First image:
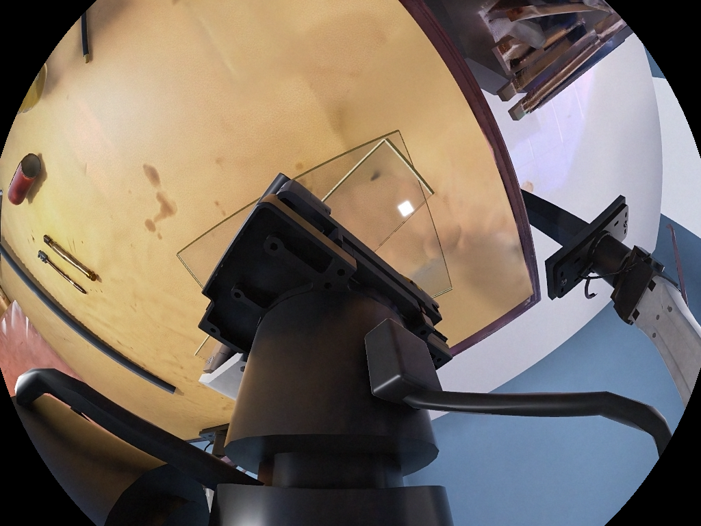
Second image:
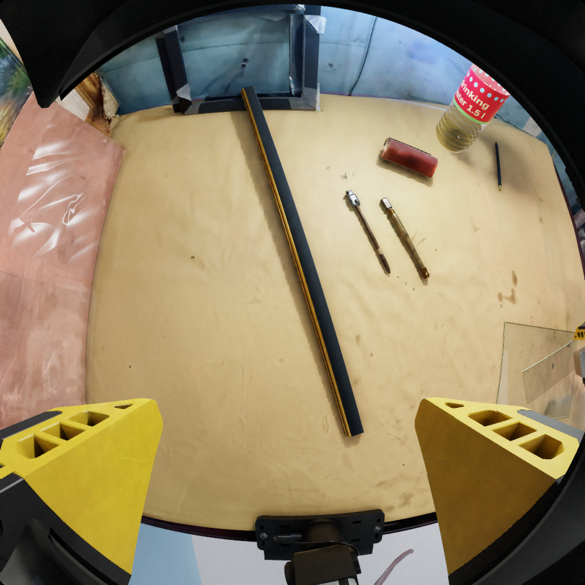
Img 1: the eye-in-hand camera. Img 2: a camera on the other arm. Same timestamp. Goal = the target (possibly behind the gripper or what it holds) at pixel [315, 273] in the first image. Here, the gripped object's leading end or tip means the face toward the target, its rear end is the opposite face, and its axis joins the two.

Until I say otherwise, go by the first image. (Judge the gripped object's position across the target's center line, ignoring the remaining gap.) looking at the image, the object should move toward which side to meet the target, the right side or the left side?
the right side
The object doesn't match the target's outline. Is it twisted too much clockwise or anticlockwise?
anticlockwise
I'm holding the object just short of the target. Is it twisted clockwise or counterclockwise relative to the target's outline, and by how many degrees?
Counterclockwise, 20 degrees.
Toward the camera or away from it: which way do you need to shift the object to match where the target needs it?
Away
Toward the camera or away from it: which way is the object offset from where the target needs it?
Toward
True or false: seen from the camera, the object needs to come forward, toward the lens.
False
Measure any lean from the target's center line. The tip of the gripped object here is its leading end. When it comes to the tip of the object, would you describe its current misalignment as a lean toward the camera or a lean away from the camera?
Away
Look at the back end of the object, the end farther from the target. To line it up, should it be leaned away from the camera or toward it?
Away
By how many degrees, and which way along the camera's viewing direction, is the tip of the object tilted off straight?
4° away from the camera
